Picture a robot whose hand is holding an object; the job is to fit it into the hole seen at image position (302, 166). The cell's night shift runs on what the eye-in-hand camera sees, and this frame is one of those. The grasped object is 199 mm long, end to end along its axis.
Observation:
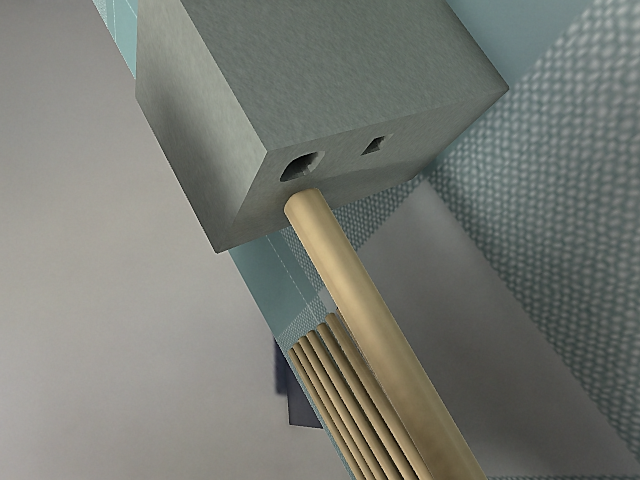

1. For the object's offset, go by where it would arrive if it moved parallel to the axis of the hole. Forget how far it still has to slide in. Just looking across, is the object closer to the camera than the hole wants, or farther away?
farther away
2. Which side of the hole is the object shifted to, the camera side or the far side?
The far side, 8 mm.
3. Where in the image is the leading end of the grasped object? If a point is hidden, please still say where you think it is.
(299, 197)
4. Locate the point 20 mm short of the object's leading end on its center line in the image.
(362, 308)
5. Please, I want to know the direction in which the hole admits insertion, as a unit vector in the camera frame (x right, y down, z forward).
[-0.49, -0.85, 0.19]
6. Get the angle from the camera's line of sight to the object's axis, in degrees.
71.9
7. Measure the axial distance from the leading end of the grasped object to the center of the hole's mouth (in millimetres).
1
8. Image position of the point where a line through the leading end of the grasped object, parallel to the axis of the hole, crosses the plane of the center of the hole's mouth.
(295, 190)
